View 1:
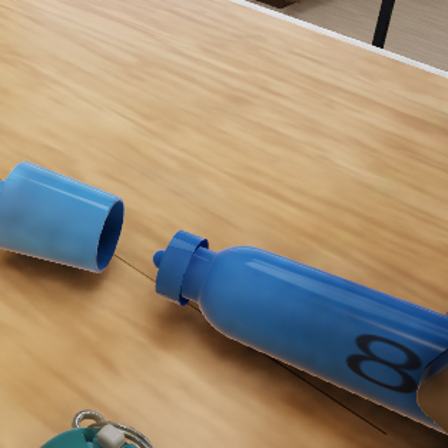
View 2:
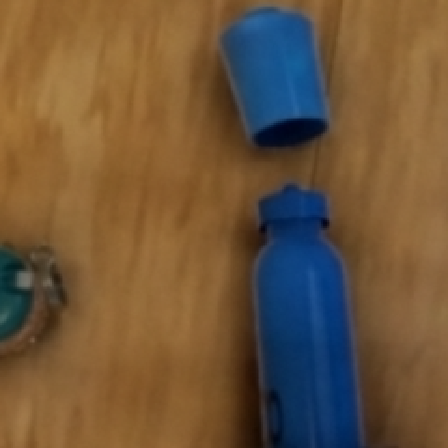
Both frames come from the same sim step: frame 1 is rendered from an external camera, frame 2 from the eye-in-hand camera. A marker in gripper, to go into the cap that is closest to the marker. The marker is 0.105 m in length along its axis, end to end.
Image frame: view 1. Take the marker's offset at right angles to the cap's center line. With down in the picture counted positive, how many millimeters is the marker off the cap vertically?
1.3 mm
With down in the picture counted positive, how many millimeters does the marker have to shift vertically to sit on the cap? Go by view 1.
-1.3 mm
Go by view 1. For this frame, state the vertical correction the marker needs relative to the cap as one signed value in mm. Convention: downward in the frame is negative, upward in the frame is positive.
+1.3 mm
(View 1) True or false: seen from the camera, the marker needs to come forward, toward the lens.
False
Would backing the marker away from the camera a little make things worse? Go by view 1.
No
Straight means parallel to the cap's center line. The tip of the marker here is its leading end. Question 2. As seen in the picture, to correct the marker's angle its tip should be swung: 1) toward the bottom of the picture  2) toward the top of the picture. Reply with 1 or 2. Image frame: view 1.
1
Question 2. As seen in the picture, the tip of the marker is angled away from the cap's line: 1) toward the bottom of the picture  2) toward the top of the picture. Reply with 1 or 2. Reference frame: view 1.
2
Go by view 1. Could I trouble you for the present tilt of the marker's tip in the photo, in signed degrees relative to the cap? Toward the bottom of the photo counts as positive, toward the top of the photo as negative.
-4°
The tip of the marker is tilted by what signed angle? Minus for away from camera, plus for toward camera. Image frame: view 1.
-4°
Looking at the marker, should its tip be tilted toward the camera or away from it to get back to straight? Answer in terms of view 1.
toward
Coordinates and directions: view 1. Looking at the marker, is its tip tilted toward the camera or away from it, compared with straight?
away
